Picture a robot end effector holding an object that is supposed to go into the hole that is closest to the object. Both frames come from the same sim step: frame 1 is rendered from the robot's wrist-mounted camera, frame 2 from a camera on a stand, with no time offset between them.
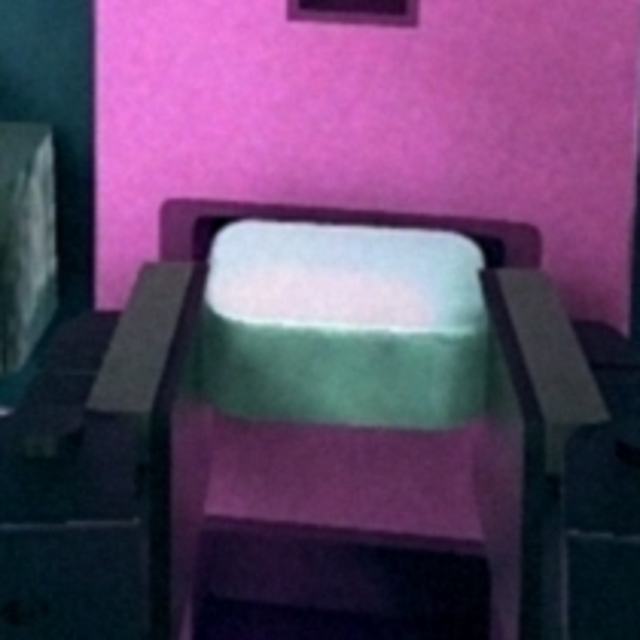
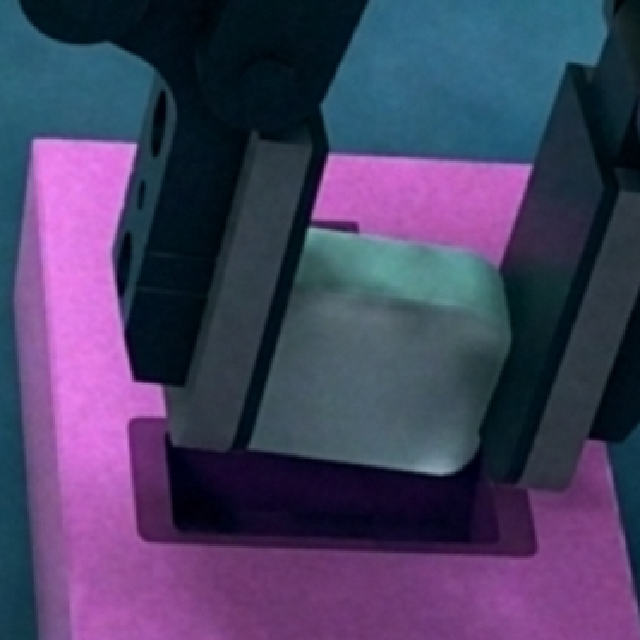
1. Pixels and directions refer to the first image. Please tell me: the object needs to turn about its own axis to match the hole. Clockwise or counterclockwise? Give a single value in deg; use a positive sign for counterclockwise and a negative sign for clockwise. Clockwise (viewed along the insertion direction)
+1
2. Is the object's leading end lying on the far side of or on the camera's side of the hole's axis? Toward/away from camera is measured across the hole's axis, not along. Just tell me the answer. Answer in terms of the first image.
camera's side
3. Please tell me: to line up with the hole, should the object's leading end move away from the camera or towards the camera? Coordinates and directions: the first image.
away
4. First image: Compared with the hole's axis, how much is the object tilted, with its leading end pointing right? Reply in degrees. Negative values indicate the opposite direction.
-5
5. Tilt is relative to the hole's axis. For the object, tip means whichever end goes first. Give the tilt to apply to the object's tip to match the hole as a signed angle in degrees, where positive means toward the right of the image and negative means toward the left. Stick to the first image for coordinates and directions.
+5°
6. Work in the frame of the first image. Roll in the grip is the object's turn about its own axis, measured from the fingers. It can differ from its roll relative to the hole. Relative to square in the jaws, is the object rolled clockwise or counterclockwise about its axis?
clockwise
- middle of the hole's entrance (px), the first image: (345, 295)
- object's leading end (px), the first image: (346, 270)
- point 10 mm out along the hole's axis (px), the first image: (334, 339)
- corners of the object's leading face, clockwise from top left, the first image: (221, 218), (475, 233), (469, 321), (218, 307)
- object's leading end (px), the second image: (335, 430)
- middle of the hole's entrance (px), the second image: (331, 486)
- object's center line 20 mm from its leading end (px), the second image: (382, 277)
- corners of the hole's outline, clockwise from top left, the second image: (163, 427), (483, 441), (501, 544), (174, 532)
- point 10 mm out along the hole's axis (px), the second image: (345, 410)
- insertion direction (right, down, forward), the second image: [-0.15, 0.73, 0.67]
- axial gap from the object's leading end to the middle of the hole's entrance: 3.6 mm
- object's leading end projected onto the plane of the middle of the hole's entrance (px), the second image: (330, 457)
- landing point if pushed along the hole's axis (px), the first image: (349, 255)
